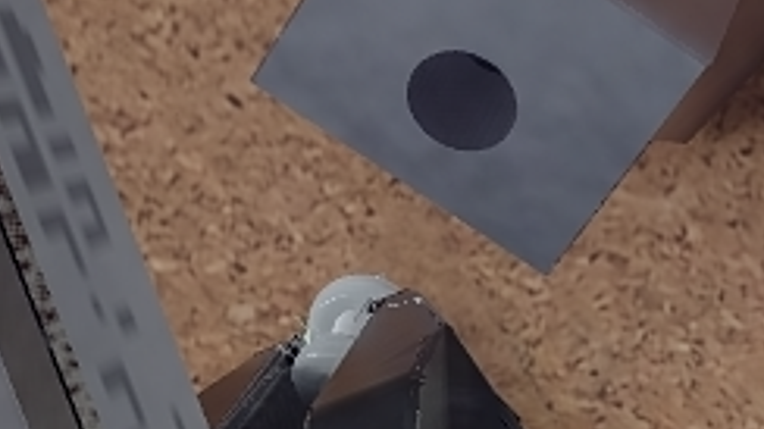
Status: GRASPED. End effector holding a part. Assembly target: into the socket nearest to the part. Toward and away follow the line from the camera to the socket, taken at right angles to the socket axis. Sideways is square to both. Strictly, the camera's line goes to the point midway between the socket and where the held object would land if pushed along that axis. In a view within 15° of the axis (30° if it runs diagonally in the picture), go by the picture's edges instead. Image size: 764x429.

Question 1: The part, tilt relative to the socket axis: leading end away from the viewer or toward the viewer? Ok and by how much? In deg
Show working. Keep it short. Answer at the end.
If it were straight, the part would be seen about 37° from end-on
It's seen about 21° from end-on
Its back end leans 37 - 21 = 16° toward the viewer, so its leading end points away from the viewer
=> 16° away
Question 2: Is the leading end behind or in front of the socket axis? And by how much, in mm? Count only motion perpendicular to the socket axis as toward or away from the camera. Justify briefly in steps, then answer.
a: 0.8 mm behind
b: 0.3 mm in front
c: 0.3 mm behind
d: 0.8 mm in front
Leading end at [383, 272], socket at [461, 101]
Gap along the axis ≈ 28.0 mm
Pushed straight in, it lands at [480, 103]
Its miss has a component of 7.8 px toward the viewer
Scale that way ≈ 9.56 px/mm
Offset = 7.8 / 9.56 = 0.8 mm
=> d
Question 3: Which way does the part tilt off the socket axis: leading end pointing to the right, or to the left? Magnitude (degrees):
3° left
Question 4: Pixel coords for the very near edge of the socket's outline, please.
[486, 59]
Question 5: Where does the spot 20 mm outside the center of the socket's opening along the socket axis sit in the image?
[393, 218]
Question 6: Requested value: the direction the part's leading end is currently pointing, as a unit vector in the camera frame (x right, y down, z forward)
[0.01, -0.31, 0.95]
